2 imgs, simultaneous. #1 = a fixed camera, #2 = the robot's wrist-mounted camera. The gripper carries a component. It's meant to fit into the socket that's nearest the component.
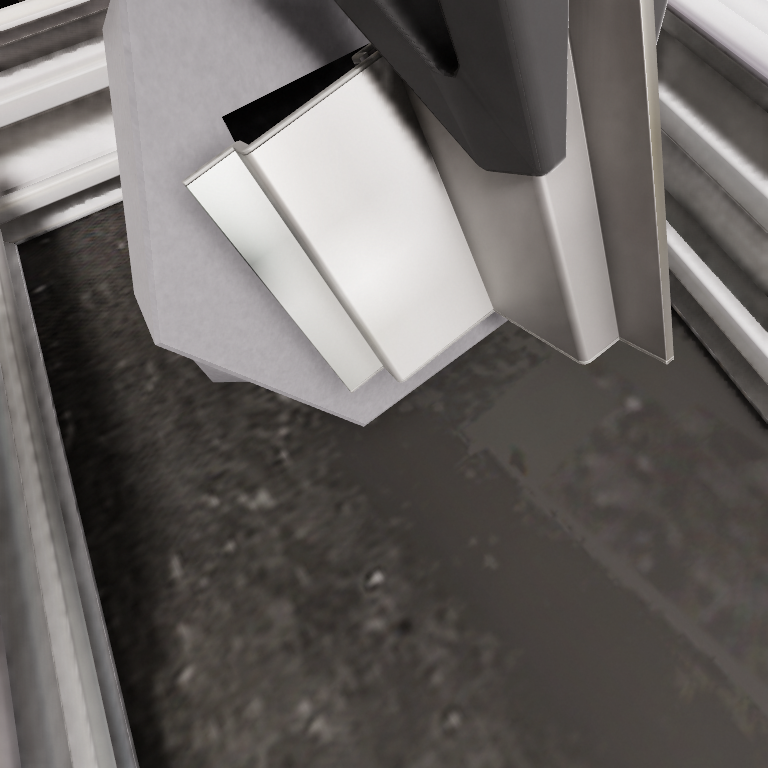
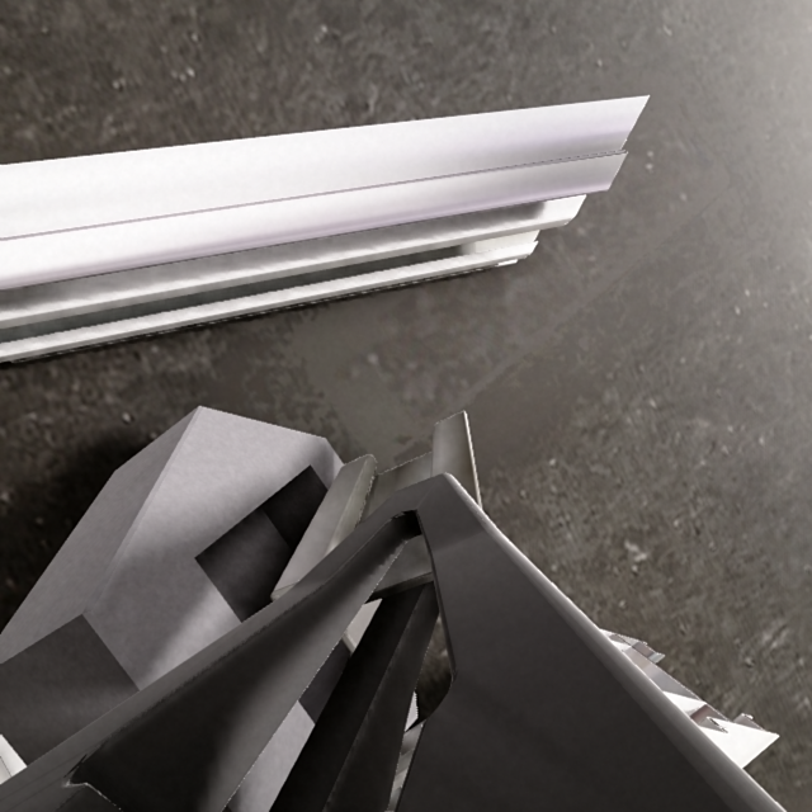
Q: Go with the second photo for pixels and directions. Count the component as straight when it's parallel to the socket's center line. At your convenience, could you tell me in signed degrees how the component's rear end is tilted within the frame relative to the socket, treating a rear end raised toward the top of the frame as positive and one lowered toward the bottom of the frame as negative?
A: -5°

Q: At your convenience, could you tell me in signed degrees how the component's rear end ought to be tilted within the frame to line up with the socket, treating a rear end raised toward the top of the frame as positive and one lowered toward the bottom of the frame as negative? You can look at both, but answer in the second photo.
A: +5°

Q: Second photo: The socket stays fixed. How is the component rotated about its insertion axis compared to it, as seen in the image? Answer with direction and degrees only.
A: counterclockwise 8 degrees

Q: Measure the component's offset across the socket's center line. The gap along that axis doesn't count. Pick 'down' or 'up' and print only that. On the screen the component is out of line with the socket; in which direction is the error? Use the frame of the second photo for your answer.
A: down

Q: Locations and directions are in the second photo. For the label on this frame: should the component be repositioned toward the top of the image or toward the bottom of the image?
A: Top

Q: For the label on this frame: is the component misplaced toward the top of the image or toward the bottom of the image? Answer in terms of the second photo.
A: Bottom

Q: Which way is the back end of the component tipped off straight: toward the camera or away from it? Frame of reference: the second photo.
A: The back end is tipped away from the camera.

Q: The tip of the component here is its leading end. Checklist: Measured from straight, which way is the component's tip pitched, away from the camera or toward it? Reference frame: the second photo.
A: The tip is pitched 5° toward the camera.

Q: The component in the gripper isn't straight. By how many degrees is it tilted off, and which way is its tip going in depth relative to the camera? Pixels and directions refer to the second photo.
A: 5°, tip toward the camera

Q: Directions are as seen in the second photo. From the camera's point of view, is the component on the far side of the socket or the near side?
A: The far side
